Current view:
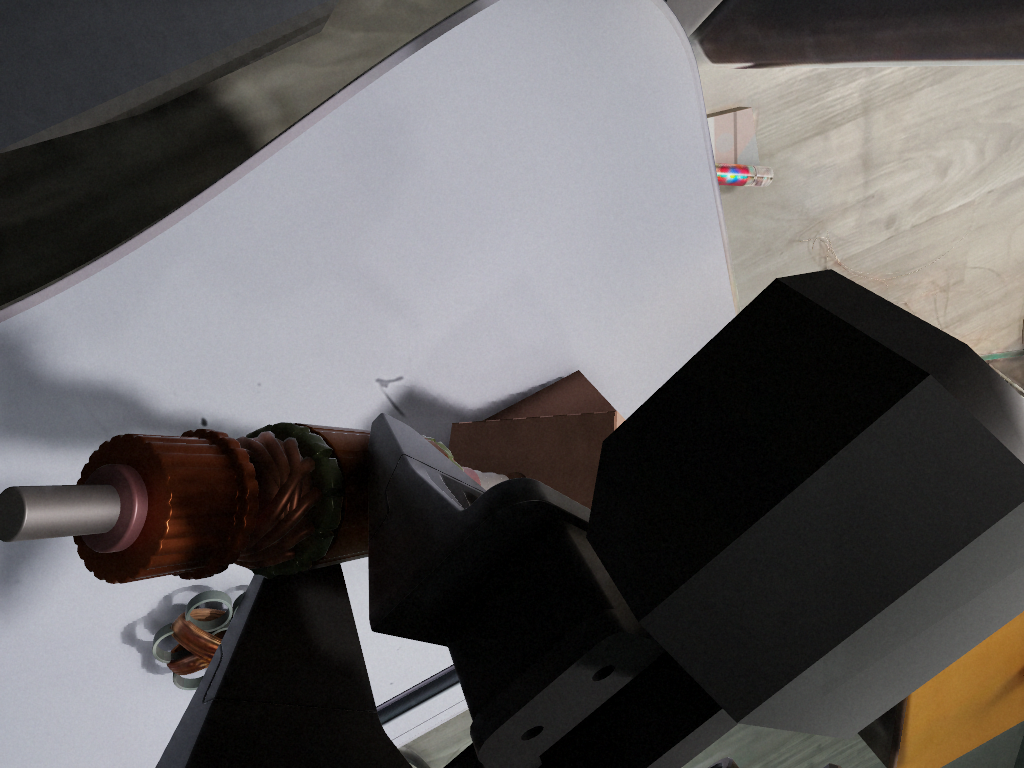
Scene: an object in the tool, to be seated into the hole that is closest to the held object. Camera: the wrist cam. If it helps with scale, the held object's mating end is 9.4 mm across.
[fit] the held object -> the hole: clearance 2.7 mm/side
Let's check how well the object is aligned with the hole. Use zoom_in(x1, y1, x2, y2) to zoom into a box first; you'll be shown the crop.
zoom_in(450, 440, 550, 540)
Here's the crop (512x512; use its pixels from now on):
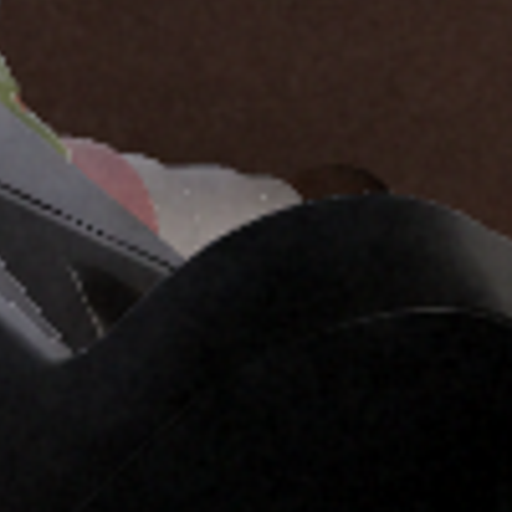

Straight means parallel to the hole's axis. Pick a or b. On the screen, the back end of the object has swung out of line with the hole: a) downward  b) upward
a

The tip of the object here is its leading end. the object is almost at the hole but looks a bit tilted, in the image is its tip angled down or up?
its tip is angled up.

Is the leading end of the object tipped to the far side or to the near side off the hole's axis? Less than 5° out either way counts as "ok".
Far side

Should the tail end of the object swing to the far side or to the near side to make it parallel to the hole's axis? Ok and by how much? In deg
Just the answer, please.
Far side, 11°

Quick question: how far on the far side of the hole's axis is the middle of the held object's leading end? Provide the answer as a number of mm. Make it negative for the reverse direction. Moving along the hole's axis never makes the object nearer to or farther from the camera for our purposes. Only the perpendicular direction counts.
-2.8

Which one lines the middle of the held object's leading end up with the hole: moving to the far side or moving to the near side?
Far side

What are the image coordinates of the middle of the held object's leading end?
(266, 226)

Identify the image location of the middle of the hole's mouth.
(325, 251)

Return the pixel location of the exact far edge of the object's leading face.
(223, 206)

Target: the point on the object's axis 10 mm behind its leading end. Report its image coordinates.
(213, 229)

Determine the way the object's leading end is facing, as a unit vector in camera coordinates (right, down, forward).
[0.38, 0.13, 0.91]

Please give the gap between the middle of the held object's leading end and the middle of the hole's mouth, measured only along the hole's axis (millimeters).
14.3 mm

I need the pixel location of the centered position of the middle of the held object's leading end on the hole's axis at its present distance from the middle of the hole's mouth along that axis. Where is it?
(241, 208)

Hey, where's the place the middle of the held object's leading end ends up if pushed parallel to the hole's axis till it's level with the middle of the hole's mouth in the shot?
(349, 268)

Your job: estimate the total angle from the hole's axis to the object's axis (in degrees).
16°
